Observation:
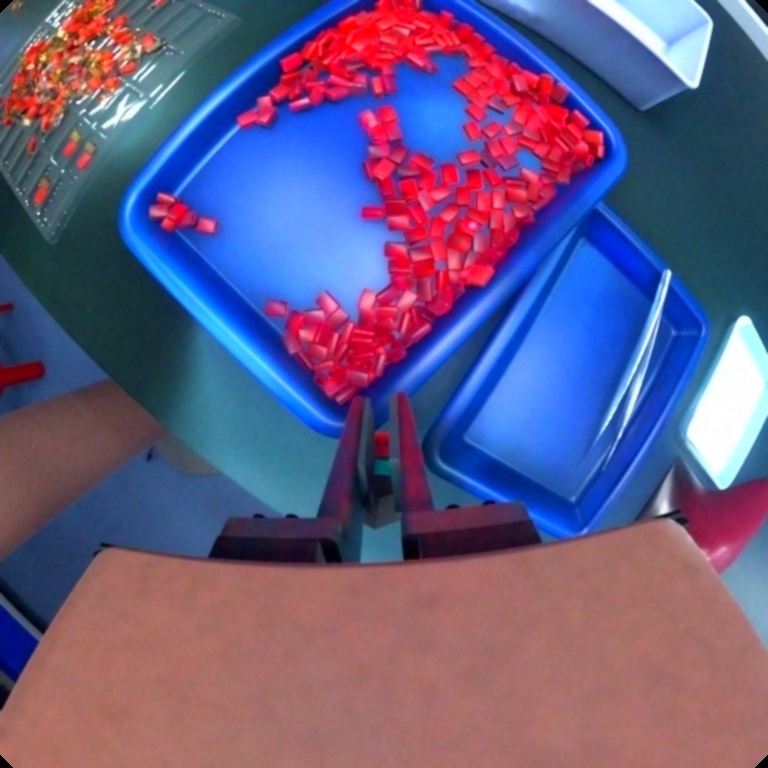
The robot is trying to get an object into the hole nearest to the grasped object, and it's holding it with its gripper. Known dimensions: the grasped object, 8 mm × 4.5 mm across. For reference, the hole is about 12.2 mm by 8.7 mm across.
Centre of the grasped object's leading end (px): [382, 452]
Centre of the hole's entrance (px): [379, 467]
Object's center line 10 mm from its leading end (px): [385, 438]
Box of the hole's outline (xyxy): [365, 460, 393, 474]
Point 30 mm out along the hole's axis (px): [387, 410]
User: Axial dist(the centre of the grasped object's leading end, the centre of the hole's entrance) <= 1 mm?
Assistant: No
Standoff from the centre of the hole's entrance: 8.5 mm
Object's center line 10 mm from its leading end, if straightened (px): [385, 433]
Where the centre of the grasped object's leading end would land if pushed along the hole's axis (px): [380, 466]
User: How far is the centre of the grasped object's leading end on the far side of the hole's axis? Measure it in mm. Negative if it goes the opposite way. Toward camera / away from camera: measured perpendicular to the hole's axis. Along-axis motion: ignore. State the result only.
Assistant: 0.3
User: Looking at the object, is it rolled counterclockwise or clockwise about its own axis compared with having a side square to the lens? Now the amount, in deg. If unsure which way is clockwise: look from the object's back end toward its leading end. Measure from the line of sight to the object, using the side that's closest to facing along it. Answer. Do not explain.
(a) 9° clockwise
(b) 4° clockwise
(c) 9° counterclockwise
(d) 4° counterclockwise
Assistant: c
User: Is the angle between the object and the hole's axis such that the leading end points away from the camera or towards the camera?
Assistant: Away
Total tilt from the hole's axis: 16°
